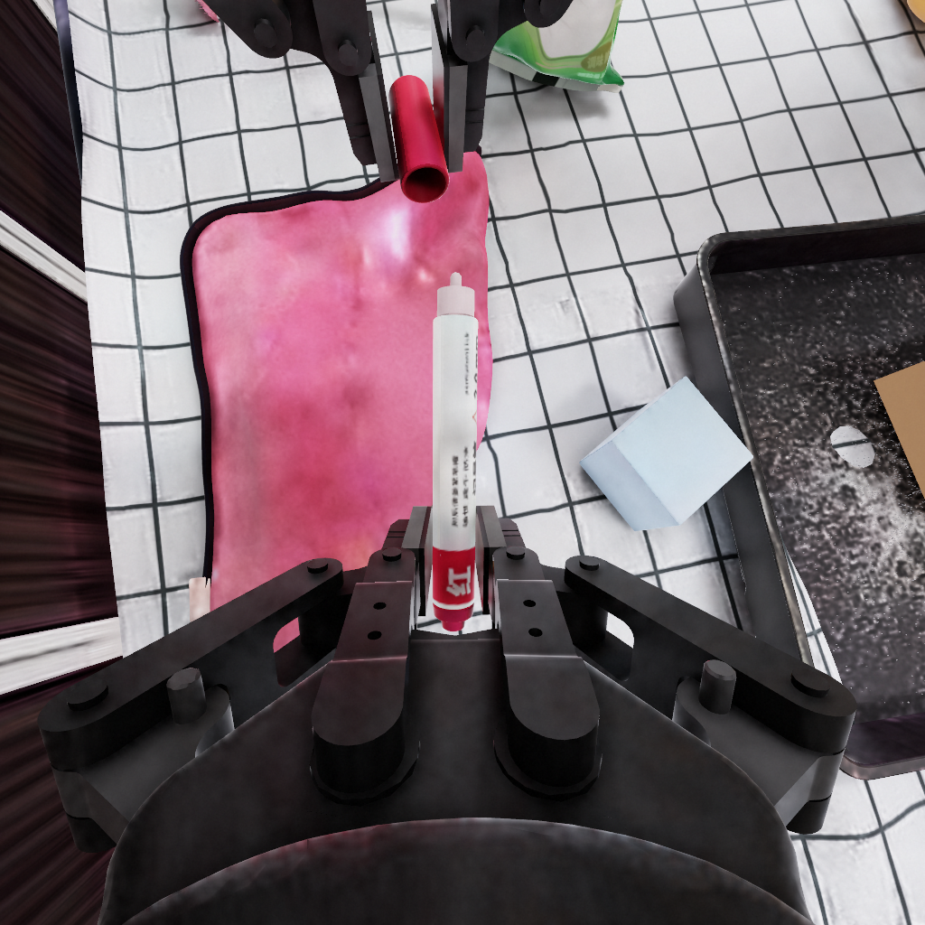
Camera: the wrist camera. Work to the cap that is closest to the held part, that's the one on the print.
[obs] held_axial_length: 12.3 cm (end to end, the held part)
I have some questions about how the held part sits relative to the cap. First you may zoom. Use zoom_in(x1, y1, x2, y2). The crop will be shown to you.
zoom_in(260, 140, 620, 500)
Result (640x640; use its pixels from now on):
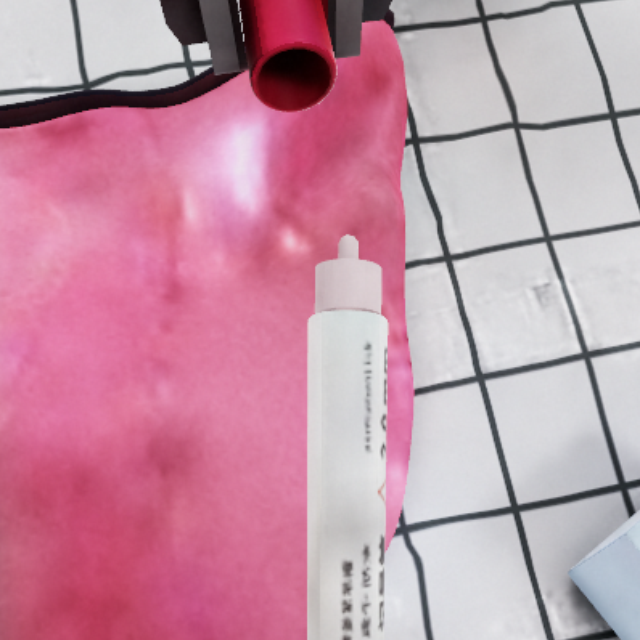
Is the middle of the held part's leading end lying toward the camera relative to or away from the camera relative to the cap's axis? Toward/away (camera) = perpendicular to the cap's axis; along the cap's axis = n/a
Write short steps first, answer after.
Leading end at (348, 235), cap at (294, 80)
Gap along the axis ≈ 30.0 mm
Pushed straight in, it lands at (321, 96)
Its miss has a component of 22.3 px away from the camera
Scale that way ≈ 4.14 px/mm
Offset = 22.3 / 4.14 = 5.4 mm
Answer: away
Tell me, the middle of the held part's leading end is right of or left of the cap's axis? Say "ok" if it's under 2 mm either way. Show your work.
Leading end at (348, 235), cap at (294, 80)
Gap along the axis ≈ 30.0 mm
Pushed straight in, it lands at (321, 96)
Its miss has a component of 23.8 px right
Scale that way ≈ 5.27 px/mm
Offset = 23.8 / 5.27 = 4.5 mm
Answer: right
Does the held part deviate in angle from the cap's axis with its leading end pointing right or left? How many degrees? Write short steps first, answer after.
Leading end at (348, 235)
50 mm back along its center line: (346, 503)
If it were straight, that would be at (398, 489)
The difference has a component of 54.5 px left
At about 5.42 px/mm, that's 54.5 / 5.42 = 10.1 mm
Its tail end leans asin(10.1 / 50) = 12° that way, so its leading end points right
Answer: right, 12°
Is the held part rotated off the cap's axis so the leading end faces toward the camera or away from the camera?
toward
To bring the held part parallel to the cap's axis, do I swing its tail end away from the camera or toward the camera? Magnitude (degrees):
toward, 15°
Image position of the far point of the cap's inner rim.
(300, 108)
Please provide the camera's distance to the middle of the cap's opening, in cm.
17.2 cm
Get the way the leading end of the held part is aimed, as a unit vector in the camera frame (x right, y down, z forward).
[0.01, -1.00, -0.10]
